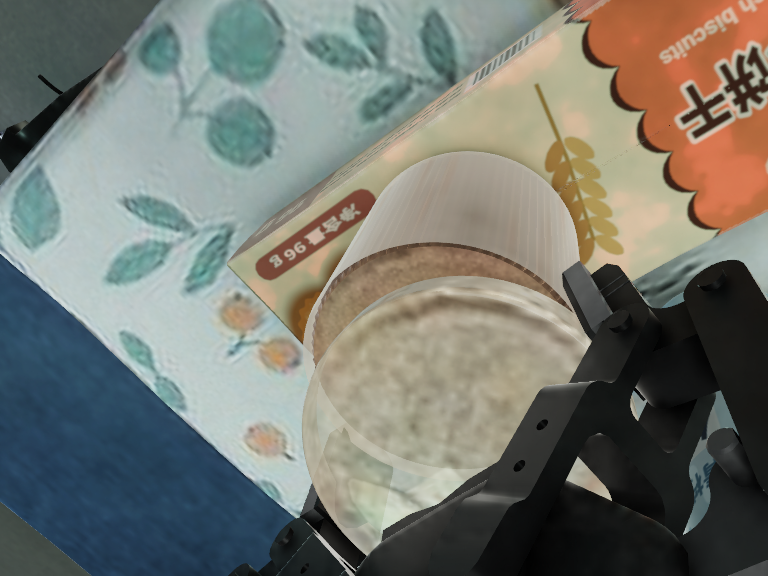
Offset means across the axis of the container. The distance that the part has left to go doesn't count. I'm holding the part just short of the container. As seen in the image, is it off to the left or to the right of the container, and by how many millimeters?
To the right, 9.4 mm
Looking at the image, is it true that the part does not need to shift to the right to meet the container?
Yes
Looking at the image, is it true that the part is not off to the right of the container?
No
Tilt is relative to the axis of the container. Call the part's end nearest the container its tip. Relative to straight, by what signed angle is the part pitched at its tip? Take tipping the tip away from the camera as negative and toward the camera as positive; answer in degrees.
-13°
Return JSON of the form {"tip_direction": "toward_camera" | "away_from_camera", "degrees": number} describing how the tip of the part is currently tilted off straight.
{"tip_direction": "away_from_camera", "degrees": 13}
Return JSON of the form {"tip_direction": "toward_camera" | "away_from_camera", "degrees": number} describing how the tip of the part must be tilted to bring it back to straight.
{"tip_direction": "toward_camera", "degrees": 13}
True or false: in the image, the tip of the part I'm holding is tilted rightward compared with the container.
True
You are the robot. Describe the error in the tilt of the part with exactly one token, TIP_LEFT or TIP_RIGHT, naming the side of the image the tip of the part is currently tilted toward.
TIP_RIGHT
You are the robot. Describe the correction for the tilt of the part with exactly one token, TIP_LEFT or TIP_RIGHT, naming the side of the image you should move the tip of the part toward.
TIP_LEFT
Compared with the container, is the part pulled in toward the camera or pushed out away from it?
Pushed out
